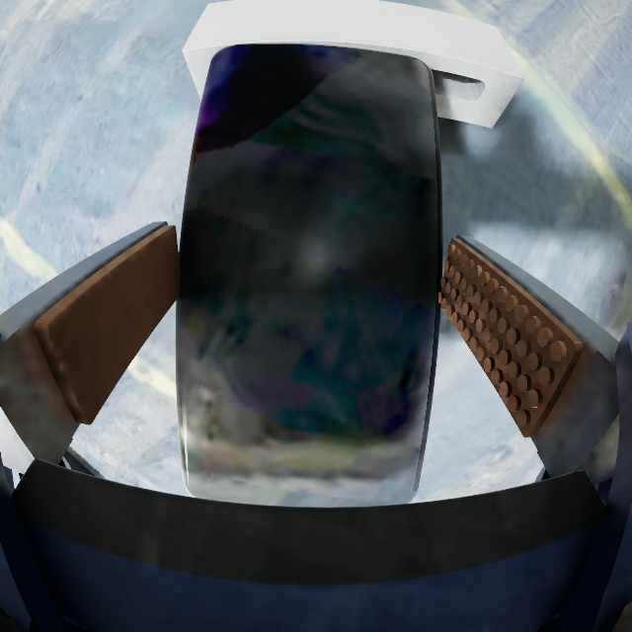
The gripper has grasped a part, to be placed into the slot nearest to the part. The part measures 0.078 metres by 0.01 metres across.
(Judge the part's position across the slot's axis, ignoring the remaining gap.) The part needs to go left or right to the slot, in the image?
Right
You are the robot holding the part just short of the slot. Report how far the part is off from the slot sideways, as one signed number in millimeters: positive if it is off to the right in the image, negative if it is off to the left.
-24 mm
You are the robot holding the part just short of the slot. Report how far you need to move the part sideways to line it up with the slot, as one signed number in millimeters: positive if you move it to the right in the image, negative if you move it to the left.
+24 mm
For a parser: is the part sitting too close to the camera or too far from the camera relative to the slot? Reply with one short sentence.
It is too close to the camera.
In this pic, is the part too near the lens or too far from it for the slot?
Too near
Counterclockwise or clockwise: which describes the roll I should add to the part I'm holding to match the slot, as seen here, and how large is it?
Counterclockwise, 2°.
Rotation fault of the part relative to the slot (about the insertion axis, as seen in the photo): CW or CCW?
CW
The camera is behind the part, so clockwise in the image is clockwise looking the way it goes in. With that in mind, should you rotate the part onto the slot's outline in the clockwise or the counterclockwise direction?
Rotate it in the counterclockwise direction.
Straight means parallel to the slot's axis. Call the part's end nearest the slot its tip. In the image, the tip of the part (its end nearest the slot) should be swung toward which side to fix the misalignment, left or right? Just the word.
left
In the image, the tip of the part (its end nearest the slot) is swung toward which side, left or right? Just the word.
right
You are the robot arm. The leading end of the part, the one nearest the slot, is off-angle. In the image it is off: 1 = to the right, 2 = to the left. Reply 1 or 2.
1
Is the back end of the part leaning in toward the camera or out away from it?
away
